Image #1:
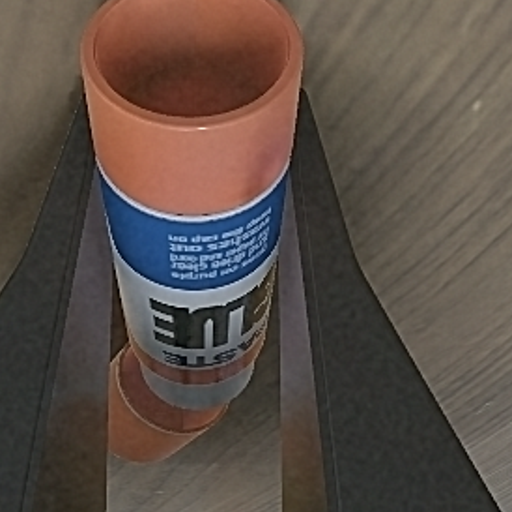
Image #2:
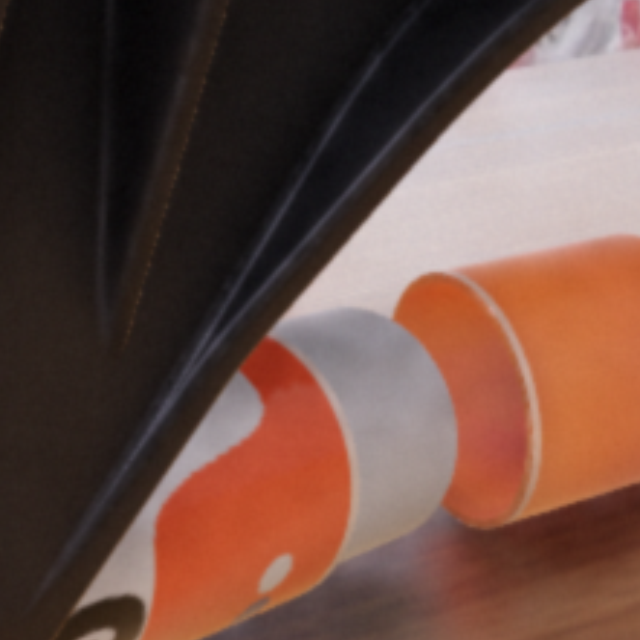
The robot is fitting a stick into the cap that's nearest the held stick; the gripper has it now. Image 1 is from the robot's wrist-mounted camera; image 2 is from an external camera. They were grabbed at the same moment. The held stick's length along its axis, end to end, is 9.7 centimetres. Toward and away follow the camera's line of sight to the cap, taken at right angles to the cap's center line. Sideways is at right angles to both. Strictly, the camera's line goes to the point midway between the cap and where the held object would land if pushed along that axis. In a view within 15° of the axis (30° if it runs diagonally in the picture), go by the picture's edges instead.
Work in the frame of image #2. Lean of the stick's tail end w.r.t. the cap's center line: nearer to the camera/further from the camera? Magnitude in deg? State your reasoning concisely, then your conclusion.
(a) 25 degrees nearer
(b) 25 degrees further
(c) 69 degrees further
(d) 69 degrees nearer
If it were straight, the stick would be seen about 63° from end-on
It's seen about 38° from end-on
Its tail end leans 63 - 38 = 25° nearer to the camera, so its leading end points further from the camera
Answer: a
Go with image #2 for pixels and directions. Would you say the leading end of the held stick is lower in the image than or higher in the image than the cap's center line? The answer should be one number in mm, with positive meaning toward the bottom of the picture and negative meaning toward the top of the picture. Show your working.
Leading end at (358,424), cap at (455,401)
Gap along the axis ≈ 11.7 mm
Pushed straight in, it lands at (455,399)
Its miss has a component of 2.6 px toward the top of the picture
Scale that way ≈ 9.63 px/mm
Offset = 2.6 / 9.63 = 0.3 mm
Answer: -0.3
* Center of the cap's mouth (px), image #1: (176,378)
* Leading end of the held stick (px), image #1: (197,359)
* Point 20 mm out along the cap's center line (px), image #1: (214,342)
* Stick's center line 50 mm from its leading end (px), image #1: (195,244)
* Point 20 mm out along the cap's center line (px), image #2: (286,446)
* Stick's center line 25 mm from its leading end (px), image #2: (195,478)
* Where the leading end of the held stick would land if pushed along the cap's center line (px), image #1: (175,379)
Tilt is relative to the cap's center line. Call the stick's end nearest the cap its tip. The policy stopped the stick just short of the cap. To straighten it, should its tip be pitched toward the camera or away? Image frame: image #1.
Its tip should be pitched toward the camera.
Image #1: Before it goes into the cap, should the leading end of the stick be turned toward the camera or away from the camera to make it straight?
toward
